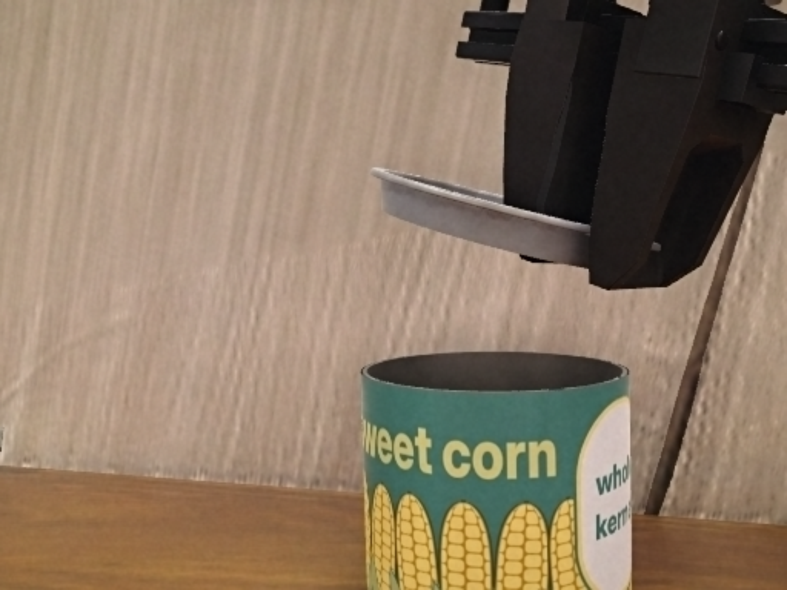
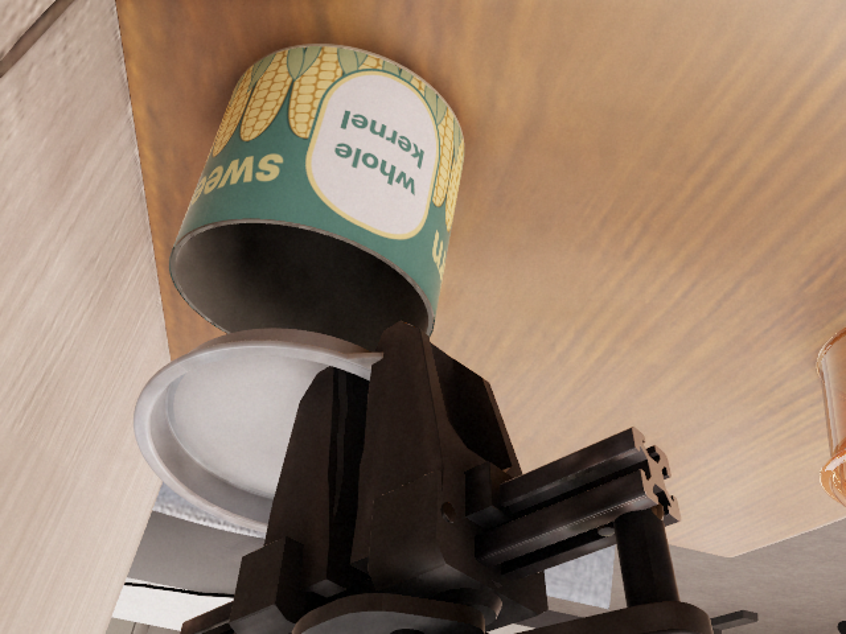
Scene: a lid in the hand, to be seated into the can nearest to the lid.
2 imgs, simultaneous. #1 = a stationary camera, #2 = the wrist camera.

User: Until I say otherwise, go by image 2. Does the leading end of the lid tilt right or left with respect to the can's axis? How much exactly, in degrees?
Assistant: left, 1°
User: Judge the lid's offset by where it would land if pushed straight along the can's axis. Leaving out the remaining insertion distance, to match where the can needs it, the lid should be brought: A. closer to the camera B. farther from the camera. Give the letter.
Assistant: B
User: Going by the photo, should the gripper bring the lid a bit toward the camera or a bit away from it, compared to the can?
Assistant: A bit away from the camera, 5 mm.
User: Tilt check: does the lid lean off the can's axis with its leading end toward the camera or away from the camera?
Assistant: away
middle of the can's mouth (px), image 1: [491, 369]
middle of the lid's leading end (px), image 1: [502, 237]
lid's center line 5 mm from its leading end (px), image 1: [508, 217]
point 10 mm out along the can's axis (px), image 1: [491, 329]
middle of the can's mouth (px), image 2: [302, 301]
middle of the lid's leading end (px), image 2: [299, 423]
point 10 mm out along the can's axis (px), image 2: [292, 337]
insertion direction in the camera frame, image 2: [0.16, -0.85, 0.49]
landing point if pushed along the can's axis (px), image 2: [331, 299]
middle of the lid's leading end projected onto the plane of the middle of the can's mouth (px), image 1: [505, 374]
